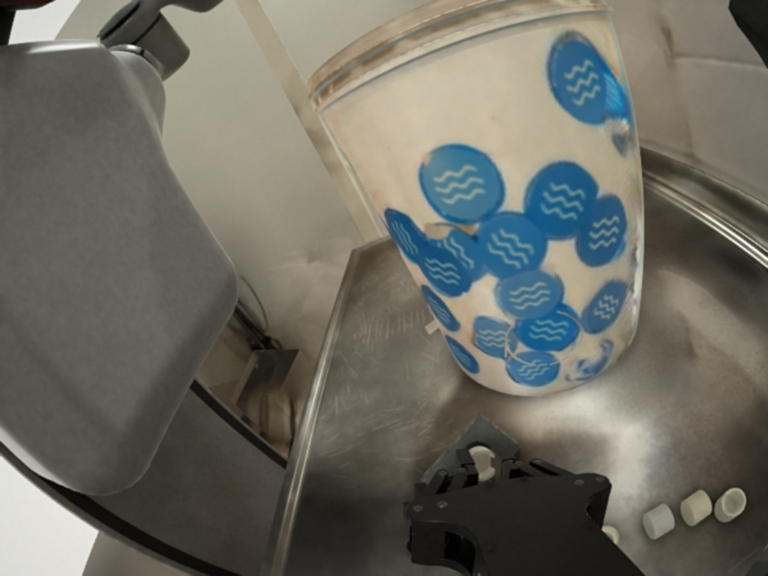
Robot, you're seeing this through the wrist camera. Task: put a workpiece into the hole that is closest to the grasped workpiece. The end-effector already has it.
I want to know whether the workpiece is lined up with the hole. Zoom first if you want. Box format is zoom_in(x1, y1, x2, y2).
zoom_in(430, 400, 530, 500)
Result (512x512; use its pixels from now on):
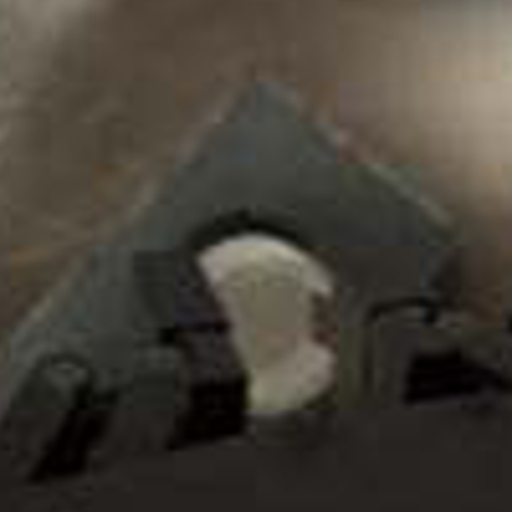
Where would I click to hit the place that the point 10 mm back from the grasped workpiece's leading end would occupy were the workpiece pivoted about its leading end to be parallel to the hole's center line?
(247, 333)
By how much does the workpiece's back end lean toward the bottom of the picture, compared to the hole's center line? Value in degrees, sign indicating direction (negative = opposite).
-3
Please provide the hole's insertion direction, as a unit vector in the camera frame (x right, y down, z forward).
[0.23, 0.25, 0.94]
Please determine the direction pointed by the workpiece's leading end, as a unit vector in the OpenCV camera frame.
[0.05, 0.30, 0.95]
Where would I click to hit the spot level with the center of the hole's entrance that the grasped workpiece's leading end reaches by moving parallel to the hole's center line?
(240, 281)
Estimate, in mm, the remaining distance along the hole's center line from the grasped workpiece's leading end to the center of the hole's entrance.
Can't tell exactly when looking along the axis: about 3 to 26 mm. A look from the side would settle it.
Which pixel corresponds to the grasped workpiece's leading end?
(244, 310)
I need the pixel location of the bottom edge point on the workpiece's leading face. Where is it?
(243, 384)
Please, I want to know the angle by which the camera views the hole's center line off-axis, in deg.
15°
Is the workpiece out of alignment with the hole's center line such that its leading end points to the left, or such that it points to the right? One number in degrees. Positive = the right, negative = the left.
-10
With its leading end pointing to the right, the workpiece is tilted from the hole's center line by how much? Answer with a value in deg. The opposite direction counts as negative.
-10
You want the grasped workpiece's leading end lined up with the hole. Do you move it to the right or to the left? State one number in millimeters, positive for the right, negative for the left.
0
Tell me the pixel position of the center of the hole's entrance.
(239, 283)
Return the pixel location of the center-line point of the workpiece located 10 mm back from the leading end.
(263, 328)
